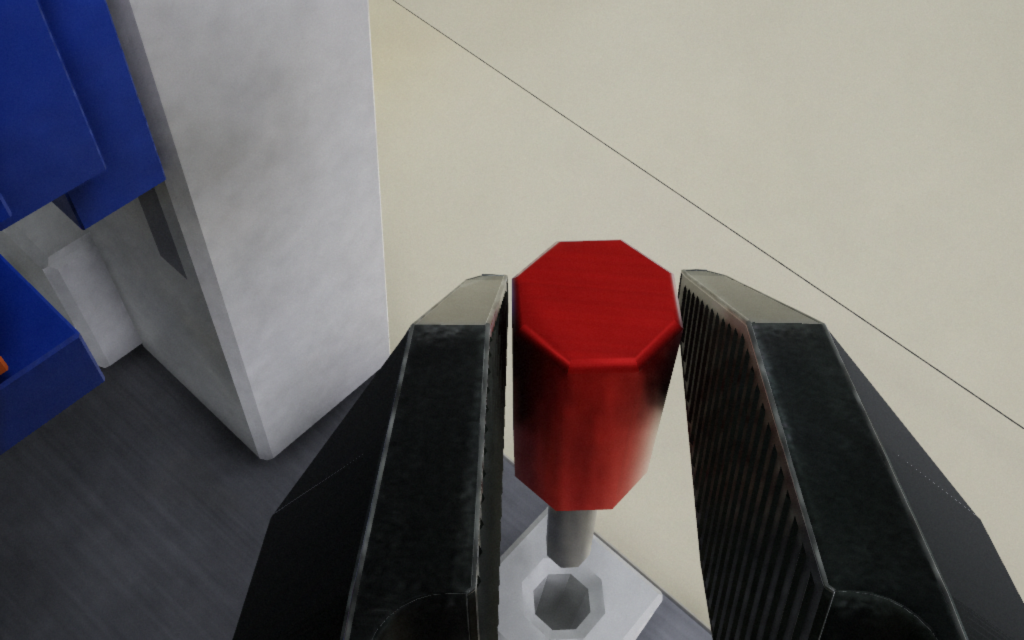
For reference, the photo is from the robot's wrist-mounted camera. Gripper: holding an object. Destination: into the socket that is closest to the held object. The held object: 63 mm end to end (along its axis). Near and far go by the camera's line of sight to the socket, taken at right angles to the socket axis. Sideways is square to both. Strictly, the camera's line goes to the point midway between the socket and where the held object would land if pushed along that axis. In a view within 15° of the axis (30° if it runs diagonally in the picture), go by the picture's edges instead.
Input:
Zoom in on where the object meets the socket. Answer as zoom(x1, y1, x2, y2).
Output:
zoom(430, 380, 690, 640)
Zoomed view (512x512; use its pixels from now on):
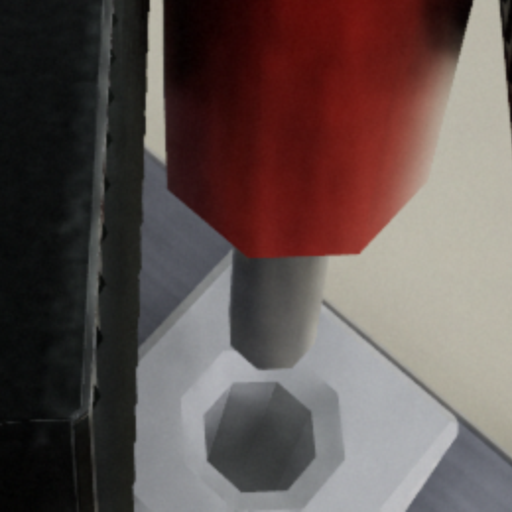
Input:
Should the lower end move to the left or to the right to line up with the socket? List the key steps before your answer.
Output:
Lower end at (268, 354), socket at (262, 428)
Gap along the axis ≈ 16.1 mm
Pushed straight in, it lands at (243, 423)
Its miss has a component of 18.8 px to the left
Scale that way ≈ 12.49 px/mm
Offset = 18.8 / 12.49 = 1.5 mm
So: right
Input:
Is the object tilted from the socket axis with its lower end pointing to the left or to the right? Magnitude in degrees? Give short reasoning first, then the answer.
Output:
Lower end at (268, 354)
30 mm back along its center line: (289, 168)
If it were straight, that would be at (331, 180)
The difference has a component of 43.0 px to the left
At about 16.77 px/mm, that's 43.0 / 16.77 = 2.6 mm
Its upper end leans asin(2.6 / 30) = 5° that way, so its lower end points to the right
So: 5° right
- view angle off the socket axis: 19°
